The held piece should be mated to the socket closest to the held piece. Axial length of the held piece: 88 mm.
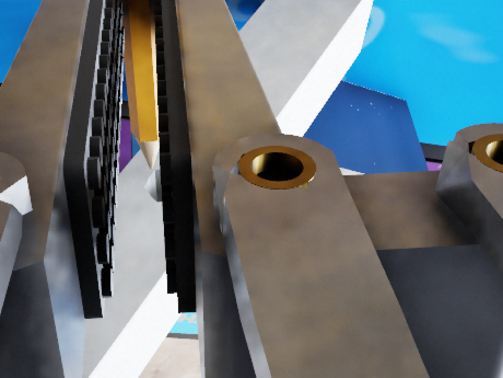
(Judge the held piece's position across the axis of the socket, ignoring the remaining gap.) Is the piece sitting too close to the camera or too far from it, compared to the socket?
Too far

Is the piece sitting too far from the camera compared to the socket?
Yes

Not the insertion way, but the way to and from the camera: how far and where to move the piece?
3.6 mm closer to the camera

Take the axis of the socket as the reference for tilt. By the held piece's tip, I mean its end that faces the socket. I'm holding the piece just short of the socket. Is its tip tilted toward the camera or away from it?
Toward the camera.

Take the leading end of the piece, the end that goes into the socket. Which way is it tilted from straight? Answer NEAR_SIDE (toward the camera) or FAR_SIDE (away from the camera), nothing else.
NEAR_SIDE

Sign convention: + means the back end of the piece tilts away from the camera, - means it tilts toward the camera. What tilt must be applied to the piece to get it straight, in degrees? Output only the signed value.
-7

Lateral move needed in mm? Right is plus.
3.4 mm

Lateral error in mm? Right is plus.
-3.4 mm
